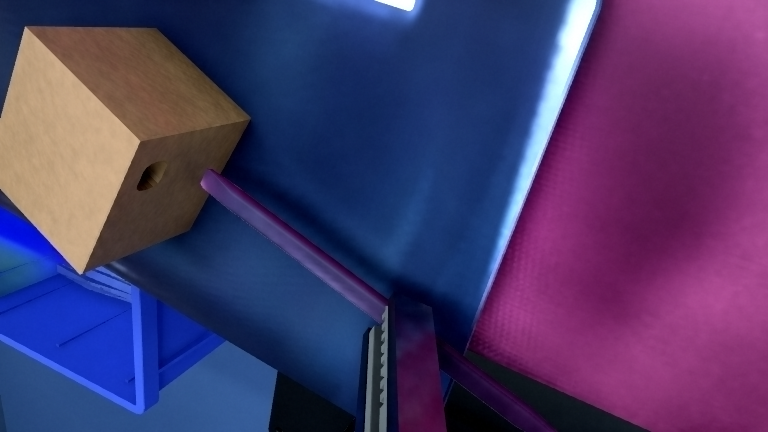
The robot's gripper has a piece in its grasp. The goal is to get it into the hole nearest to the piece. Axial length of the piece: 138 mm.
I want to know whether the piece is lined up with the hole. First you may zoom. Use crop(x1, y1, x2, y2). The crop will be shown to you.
crop(70, 70, 290, 290)
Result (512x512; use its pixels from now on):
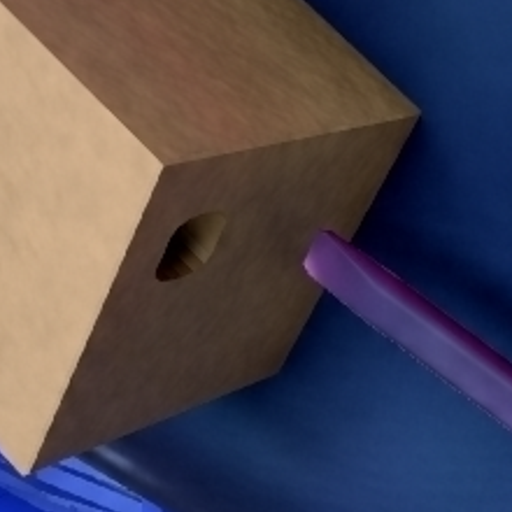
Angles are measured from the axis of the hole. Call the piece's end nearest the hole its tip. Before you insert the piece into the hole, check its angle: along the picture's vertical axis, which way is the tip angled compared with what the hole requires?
Down
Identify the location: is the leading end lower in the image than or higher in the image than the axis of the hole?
higher
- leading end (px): [312, 246]
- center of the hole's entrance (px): [191, 246]
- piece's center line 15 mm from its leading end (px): [401, 313]
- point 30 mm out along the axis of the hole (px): [346, 401]
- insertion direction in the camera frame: [-0.72, -0.68, 0.15]
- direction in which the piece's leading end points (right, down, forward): [-0.80, -0.59, 0.10]
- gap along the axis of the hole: 0.0118 m
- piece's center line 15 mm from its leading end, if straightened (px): [390, 323]
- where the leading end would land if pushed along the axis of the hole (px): [251, 187]
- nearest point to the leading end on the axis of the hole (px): [251, 306]
